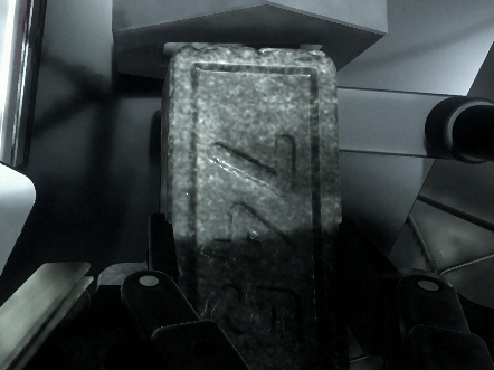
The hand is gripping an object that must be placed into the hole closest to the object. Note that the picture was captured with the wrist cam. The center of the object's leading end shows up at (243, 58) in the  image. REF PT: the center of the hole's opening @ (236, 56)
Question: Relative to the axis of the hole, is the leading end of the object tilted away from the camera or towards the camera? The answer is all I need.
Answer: away
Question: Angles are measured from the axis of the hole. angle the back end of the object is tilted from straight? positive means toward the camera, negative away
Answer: +5°
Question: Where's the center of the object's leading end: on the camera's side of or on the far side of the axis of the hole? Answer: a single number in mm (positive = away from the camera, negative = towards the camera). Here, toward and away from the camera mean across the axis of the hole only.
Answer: -10.7
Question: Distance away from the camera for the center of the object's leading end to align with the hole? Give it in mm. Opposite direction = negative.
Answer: 10.7
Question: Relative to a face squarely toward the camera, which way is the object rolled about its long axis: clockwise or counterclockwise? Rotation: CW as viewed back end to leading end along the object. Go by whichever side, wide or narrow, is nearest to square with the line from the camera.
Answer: clockwise
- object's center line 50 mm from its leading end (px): (245, 213)
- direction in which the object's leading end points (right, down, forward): [0.02, -0.98, 0.22]
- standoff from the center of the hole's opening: 4.1 mm
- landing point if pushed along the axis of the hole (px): (243, 46)
